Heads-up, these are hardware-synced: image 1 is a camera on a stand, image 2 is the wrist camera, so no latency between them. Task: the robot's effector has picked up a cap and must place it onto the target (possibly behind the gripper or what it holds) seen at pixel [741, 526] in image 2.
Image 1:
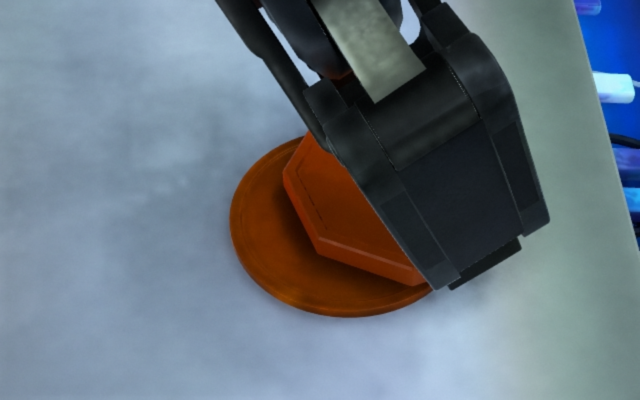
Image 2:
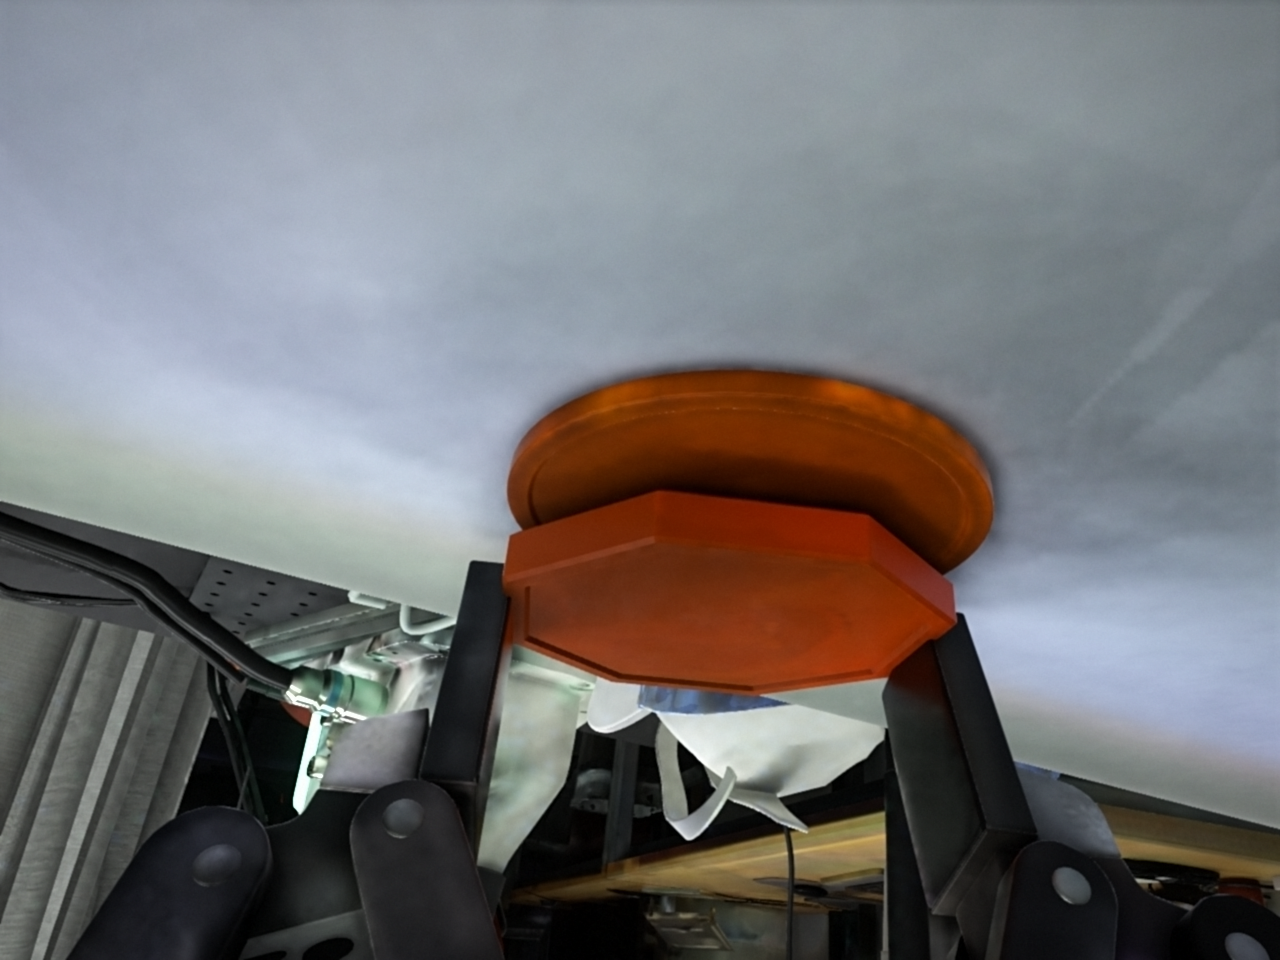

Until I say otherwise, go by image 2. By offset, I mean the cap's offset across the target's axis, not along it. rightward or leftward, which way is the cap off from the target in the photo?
leftward
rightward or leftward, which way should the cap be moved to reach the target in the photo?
rightward
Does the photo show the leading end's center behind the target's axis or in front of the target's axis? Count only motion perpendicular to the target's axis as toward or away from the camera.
behind
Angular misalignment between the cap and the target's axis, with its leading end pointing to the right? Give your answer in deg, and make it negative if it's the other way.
-1
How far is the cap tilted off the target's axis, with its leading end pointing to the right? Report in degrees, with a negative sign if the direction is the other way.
-1
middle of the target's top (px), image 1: (348, 212)
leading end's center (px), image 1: (404, 188)
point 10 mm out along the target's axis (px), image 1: (348, 188)
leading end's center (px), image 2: (717, 589)
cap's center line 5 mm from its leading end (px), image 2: (716, 620)
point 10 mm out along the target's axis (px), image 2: (738, 593)
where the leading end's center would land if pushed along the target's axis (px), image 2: (718, 572)
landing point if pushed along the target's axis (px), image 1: (403, 195)
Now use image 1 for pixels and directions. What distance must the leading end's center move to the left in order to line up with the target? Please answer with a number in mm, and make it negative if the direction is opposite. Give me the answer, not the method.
15.5
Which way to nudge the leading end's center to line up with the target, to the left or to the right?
left
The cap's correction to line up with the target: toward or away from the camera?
Toward
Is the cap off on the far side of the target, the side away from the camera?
Yes
